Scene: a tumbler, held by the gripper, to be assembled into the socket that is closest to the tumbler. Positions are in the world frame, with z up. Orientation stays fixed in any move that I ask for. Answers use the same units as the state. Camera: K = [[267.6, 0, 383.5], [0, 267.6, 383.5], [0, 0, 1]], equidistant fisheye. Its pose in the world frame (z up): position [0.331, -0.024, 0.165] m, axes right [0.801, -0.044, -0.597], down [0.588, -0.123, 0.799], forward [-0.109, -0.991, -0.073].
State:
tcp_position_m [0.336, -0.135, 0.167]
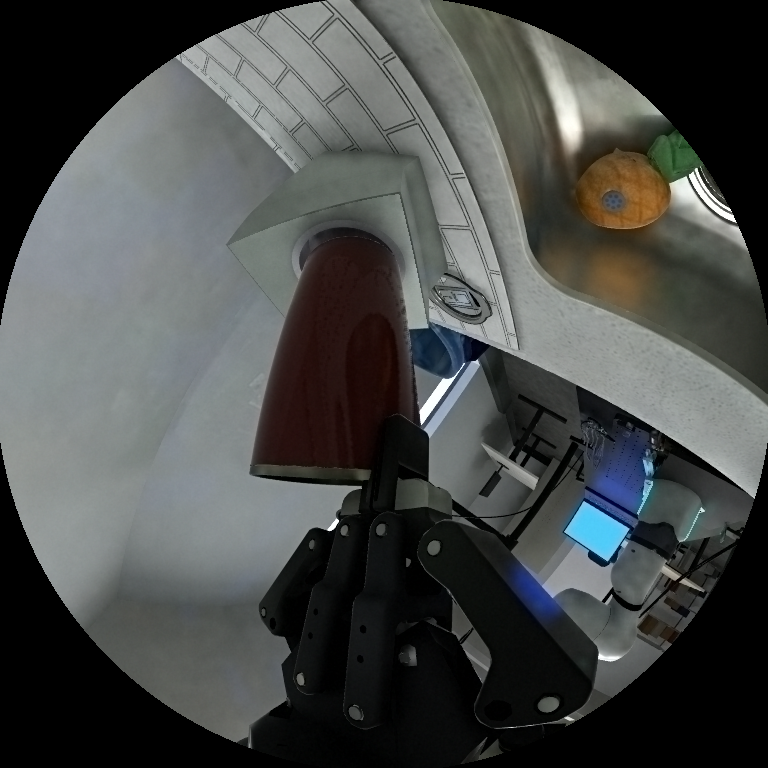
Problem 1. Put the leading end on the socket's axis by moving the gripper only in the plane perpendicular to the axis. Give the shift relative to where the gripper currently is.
[-0.003, 0.001, 0.002]
